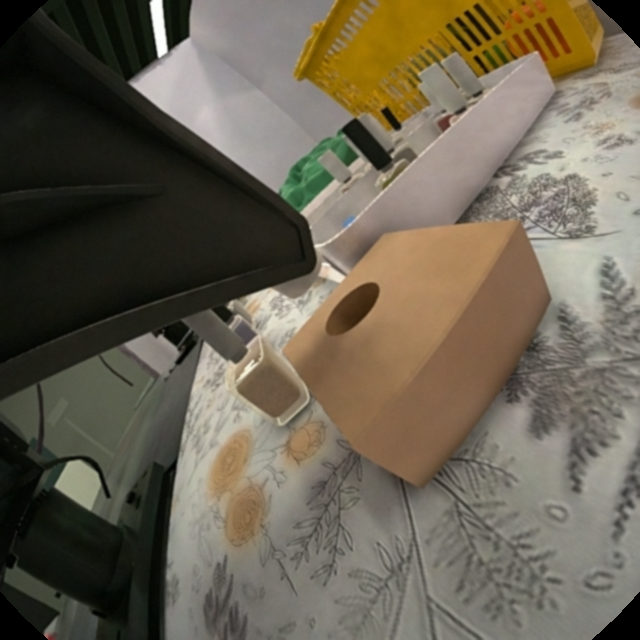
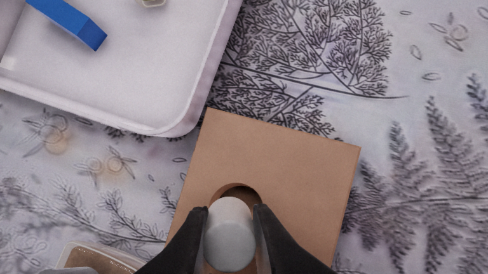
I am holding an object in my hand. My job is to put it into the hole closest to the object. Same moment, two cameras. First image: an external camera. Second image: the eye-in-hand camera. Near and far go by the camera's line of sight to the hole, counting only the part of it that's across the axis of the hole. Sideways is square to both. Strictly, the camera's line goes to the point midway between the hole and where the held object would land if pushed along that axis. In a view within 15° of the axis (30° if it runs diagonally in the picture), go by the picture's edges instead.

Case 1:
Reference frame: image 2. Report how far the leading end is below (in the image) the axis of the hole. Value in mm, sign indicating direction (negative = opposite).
2.9
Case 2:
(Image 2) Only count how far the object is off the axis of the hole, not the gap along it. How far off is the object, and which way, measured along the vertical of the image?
2.9 mm toward the bottom
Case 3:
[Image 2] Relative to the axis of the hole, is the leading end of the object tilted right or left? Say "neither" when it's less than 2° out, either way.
left
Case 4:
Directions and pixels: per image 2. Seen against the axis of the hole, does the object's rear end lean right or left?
right
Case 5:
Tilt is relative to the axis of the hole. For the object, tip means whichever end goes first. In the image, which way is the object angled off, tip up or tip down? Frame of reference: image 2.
Tip up
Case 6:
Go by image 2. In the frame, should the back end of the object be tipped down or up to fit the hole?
up
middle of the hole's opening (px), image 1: [351, 308]
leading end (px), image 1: [303, 274]
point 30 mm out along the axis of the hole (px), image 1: [275, 233]
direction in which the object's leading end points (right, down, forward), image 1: [0.73, 0.39, 0.56]
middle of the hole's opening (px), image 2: [235, 210]
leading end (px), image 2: [228, 218]
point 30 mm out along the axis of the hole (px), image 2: [222, 208]
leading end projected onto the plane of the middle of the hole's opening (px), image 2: [236, 218]
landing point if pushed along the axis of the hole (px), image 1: [346, 315]
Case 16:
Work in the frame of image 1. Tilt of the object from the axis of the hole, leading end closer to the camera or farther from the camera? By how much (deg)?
15° farther
